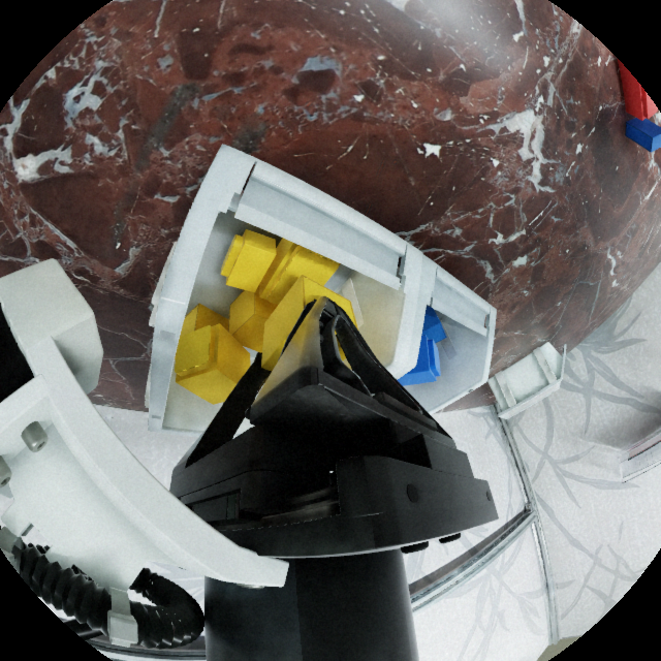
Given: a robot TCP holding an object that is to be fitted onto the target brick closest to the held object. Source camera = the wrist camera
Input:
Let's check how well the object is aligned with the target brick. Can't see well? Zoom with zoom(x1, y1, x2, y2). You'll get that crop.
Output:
zoom(240, 200, 410, 370)
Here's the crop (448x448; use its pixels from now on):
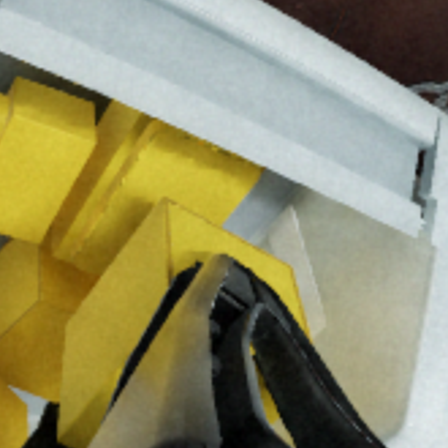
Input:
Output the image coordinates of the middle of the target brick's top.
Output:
(163, 220)
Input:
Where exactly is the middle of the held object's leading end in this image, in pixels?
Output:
(176, 295)
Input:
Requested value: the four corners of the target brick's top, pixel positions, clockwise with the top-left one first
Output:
(157, 125), (268, 170), (167, 296), (66, 268)
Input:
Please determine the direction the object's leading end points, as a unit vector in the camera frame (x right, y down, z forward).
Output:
[-0.11, -0.70, 0.71]
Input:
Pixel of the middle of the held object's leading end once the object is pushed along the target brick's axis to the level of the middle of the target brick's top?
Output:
(166, 238)
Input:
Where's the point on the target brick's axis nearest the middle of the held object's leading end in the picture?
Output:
(173, 277)
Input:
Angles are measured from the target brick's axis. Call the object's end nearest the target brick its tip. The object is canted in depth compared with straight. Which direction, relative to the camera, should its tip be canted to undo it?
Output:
Toward the camera
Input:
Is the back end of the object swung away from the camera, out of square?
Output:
No
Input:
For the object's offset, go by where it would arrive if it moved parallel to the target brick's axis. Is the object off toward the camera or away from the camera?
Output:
away from the camera
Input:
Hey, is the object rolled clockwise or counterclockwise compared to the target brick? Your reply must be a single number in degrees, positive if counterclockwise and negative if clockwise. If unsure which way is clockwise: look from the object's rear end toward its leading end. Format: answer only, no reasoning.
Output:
-4
